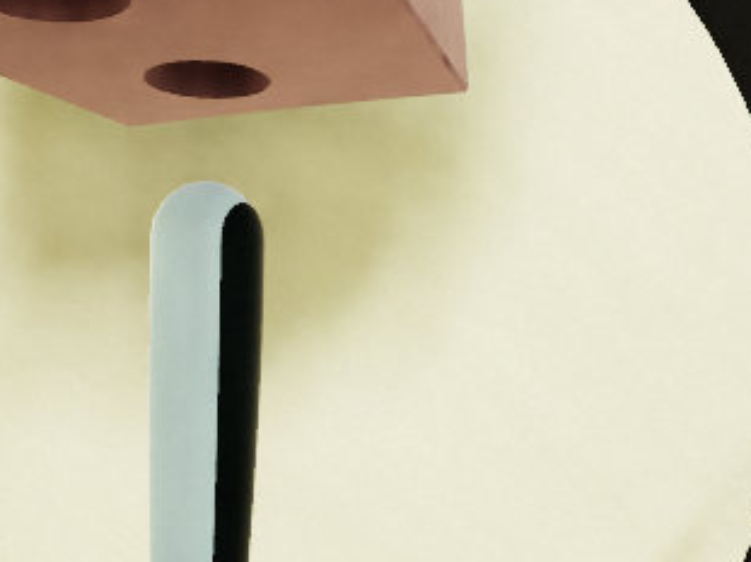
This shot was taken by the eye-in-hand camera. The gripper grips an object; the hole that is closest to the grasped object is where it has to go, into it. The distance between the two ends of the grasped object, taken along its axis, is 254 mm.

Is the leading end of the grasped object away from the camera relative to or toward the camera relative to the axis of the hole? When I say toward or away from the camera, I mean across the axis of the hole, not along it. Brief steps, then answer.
Leading end at [208, 183], hole at [207, 80]
Gap along the axis ≈ 14.5 mm
Pushed straight in, it lands at [209, 71]
Its miss has a component of 9.6 px toward the camera
Scale that way ≈ 2.3 px/mm
Offset = 9.6 / 2.3 = 4.2 mm
Answer: toward
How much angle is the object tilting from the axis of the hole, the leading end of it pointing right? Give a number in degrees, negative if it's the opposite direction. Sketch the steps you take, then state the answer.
Leading end at [208, 183]
30 mm back along its center line: [199, 428]
If it were straight, that would be at [203, 427]
The difference has a component of 3.8 px left
At about 8.32 px/mm, that's 3.8 / 8.32 = 0.5 mm
Its rear end leans asin(0.5 / 30) = 1° that way, so its leading end points right
Answer: 1
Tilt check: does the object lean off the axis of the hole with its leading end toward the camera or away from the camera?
away
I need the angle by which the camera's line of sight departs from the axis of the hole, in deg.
73°
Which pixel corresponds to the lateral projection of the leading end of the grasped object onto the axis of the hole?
[205, 188]
